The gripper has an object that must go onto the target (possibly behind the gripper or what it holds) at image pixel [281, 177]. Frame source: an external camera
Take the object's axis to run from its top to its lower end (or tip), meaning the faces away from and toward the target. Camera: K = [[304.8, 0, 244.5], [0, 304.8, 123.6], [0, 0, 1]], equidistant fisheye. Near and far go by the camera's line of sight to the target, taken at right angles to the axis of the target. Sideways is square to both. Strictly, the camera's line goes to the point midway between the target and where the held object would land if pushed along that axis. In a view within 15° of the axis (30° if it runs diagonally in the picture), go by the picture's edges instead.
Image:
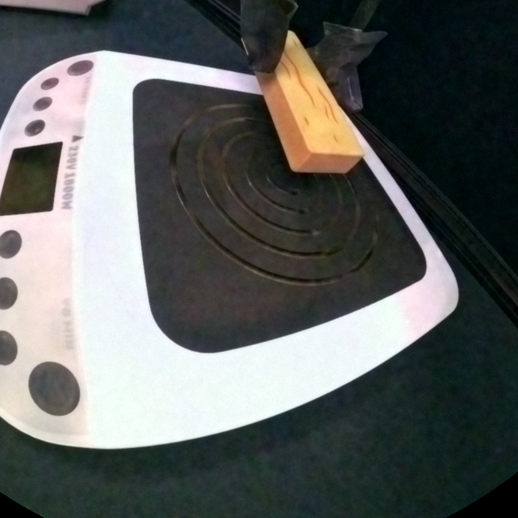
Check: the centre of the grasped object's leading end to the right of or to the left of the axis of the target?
left
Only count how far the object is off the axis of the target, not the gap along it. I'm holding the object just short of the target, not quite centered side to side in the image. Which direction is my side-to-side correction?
Rightward.
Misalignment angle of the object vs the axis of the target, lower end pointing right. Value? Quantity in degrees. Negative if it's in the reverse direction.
-5
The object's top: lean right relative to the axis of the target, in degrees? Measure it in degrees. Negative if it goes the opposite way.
5
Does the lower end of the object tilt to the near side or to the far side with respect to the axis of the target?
far side
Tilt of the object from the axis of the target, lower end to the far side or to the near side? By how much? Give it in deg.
far side, 6°
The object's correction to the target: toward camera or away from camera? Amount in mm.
Toward camera, 20.6 mm.
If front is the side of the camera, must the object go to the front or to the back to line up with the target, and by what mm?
To the front, 20.6 mm.
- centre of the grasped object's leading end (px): (286, 96)
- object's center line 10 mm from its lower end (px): (299, 78)
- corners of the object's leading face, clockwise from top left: (239, 38), (283, 49), (346, 174), (290, 174)
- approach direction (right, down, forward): [-0.37, 0.75, 0.55]
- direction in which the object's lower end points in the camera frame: [-0.40, 0.66, 0.64]
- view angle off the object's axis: 59°
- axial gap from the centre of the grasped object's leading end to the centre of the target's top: 20.5 mm
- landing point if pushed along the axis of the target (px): (266, 133)
